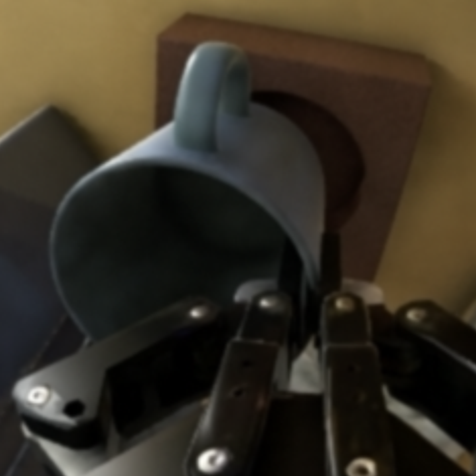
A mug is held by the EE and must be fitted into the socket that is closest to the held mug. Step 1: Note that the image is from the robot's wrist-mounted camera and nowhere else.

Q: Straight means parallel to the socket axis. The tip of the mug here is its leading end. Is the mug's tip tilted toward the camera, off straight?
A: No.
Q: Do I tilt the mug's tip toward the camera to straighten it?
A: Yes.
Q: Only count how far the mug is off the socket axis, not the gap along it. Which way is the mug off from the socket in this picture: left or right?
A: left
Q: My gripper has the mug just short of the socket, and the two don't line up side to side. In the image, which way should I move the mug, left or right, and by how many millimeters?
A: Right, 13.6 mm
